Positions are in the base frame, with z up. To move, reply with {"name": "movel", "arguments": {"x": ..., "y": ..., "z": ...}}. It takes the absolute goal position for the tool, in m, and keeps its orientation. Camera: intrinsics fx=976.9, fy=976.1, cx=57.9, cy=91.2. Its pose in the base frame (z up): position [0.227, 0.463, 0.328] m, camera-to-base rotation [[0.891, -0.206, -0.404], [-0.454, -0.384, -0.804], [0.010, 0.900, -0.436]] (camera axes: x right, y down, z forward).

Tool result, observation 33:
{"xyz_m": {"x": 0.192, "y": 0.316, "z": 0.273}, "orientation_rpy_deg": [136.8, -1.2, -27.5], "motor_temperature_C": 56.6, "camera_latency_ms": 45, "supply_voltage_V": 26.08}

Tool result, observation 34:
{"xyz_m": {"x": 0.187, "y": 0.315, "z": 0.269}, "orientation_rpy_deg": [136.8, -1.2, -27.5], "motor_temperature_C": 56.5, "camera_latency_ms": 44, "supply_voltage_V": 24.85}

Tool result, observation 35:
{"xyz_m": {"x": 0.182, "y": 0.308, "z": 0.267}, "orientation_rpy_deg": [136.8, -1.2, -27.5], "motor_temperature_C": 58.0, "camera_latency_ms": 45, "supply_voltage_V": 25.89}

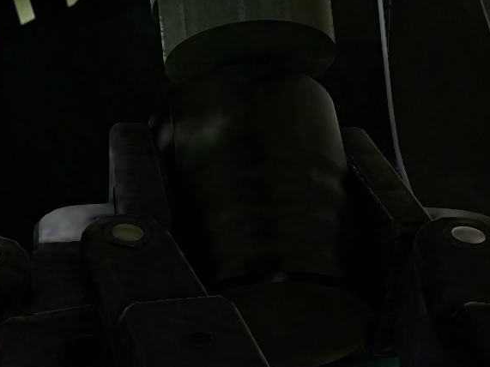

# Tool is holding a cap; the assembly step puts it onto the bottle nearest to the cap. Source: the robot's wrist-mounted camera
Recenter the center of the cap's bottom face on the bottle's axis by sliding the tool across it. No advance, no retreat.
{"name": "movel", "arguments": {"x": 0.186, "y": 0.315, "z": 0.267}}
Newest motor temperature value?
58.0 C
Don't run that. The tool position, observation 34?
{"x": 0.187, "y": 0.315, "z": 0.269}
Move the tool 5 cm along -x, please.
{"name": "movel", "arguments": {"x": 0.132, "y": 0.308, "z": 0.267}}
